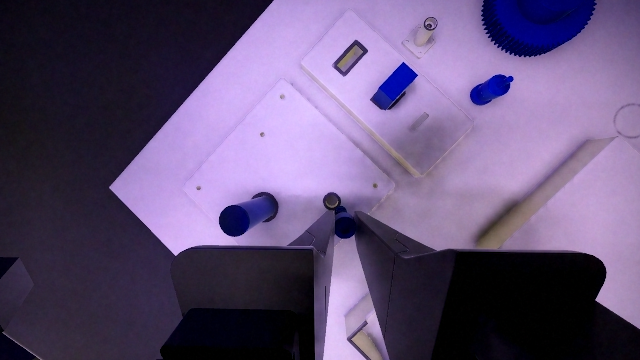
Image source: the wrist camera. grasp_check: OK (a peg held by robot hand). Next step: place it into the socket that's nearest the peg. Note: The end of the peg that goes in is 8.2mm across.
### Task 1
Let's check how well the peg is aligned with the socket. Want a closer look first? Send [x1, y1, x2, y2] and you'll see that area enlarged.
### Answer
[290, 150, 390, 250]
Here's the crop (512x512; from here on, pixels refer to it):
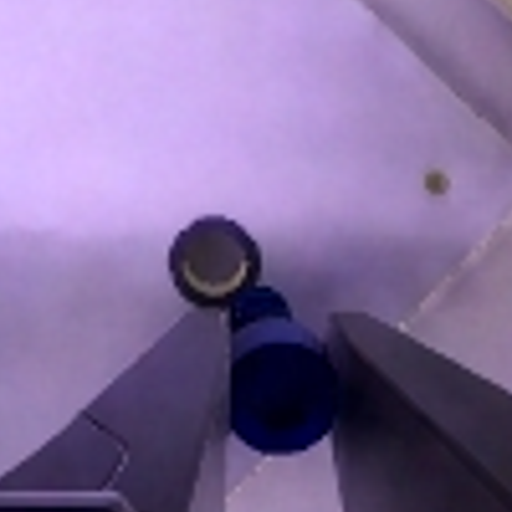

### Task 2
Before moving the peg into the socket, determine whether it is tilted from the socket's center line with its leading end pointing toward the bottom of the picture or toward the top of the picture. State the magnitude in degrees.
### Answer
8° up

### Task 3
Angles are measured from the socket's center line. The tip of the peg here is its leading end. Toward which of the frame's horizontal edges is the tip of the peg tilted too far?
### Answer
Toward the top edge

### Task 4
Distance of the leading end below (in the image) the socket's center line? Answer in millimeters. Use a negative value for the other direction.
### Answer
7

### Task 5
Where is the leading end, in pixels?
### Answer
(258, 314)

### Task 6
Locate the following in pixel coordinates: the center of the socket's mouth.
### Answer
(214, 263)

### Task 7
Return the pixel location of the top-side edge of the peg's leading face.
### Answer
(259, 284)

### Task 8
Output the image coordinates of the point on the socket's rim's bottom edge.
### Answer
(214, 295)

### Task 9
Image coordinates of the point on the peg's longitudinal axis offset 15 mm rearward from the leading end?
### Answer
(269, 354)

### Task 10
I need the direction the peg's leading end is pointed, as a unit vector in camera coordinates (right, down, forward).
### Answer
[0.02, -0.15, 0.99]

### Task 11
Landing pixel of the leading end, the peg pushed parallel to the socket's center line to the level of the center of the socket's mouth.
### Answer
(258, 312)

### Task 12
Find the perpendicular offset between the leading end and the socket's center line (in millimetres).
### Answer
9

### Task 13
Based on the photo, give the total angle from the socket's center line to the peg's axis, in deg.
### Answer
8
